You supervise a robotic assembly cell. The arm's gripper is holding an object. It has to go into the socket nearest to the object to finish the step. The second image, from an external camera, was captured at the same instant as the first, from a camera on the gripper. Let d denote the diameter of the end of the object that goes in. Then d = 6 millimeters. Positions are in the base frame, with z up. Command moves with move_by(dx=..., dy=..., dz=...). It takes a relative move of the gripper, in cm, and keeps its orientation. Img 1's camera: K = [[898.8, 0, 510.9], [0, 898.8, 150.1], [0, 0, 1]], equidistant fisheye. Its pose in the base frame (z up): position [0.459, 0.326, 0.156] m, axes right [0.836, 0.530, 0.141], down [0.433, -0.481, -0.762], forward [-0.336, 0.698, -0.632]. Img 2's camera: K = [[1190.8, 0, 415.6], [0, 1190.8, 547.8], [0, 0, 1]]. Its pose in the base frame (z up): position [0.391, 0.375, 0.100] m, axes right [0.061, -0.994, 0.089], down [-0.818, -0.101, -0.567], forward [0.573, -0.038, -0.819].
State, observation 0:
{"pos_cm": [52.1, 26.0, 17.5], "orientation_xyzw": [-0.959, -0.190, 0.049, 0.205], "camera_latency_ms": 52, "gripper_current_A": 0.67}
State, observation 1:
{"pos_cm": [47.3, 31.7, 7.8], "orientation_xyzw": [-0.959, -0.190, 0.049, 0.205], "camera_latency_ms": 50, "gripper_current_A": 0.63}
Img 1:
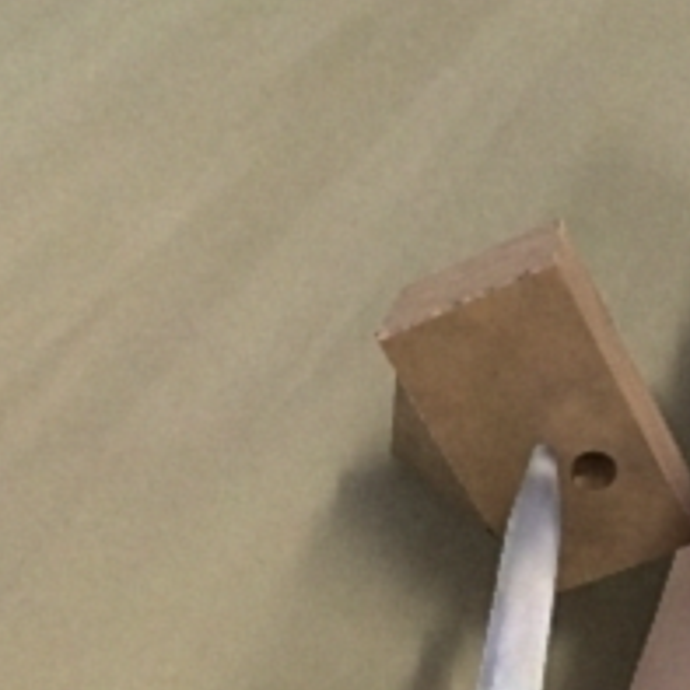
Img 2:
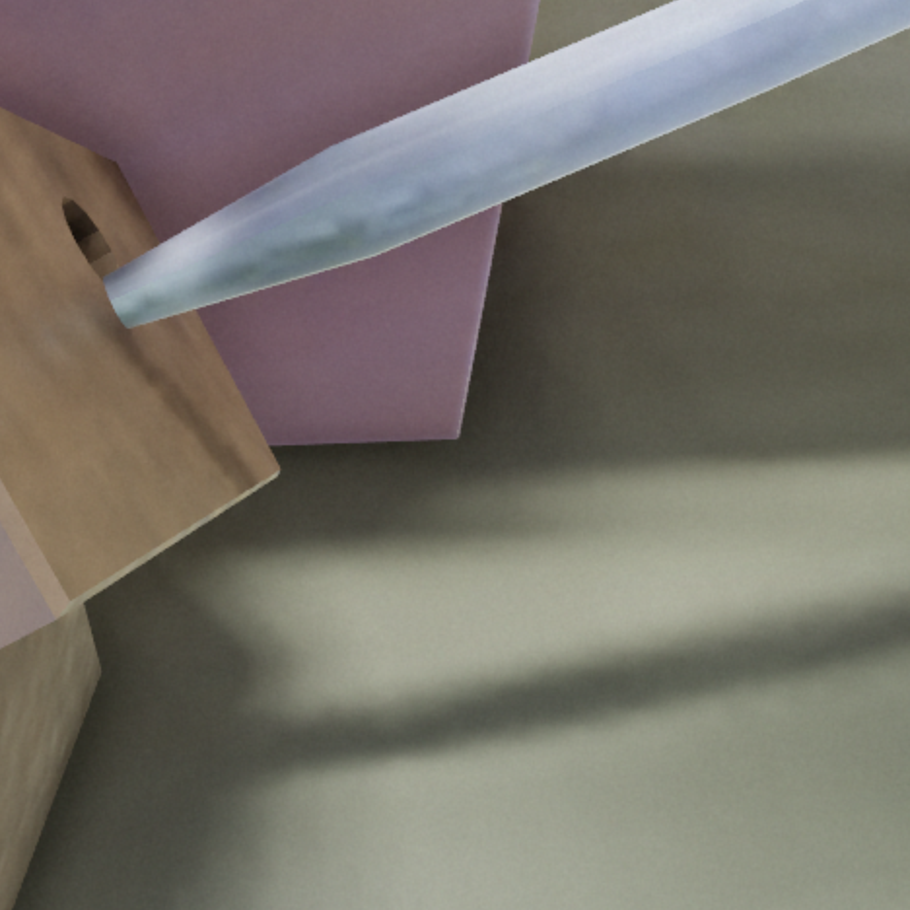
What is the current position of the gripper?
[47.3, 31.7, 7.8]
